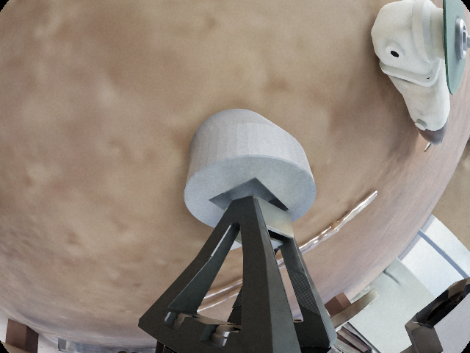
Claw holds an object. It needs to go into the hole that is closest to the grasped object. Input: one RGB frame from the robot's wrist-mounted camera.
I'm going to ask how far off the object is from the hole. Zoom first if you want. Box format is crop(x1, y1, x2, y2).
crop(200, 120, 360, 280)
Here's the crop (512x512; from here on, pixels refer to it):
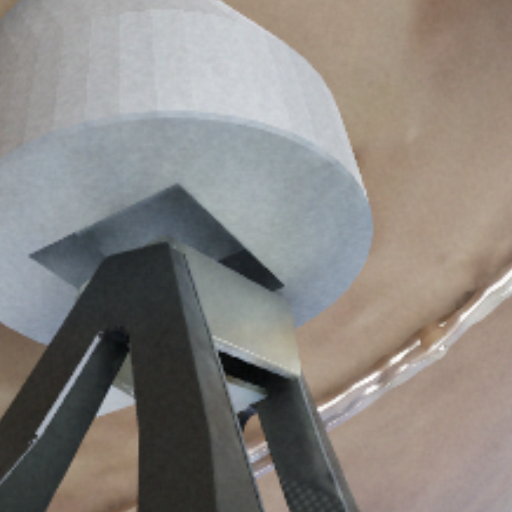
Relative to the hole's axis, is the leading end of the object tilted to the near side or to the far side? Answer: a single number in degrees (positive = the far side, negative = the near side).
-0.8
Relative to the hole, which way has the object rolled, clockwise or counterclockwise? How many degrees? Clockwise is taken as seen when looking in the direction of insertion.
Counterclockwise, 10.8 degrees
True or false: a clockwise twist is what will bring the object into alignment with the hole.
True
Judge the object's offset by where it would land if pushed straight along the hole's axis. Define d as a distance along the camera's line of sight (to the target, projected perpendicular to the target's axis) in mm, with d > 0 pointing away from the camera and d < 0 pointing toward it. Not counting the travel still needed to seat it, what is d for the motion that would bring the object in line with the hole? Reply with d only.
-5
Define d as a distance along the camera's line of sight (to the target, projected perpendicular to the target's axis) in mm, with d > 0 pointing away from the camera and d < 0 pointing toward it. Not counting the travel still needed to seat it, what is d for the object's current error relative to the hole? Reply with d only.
5
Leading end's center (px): [184, 290]
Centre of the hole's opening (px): [162, 272]
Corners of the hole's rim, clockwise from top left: [26, 255], [177, 182], [285, 286], [151, 336]
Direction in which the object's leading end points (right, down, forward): [0.02, -0.76, 0.65]
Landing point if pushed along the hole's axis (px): [183, 287]
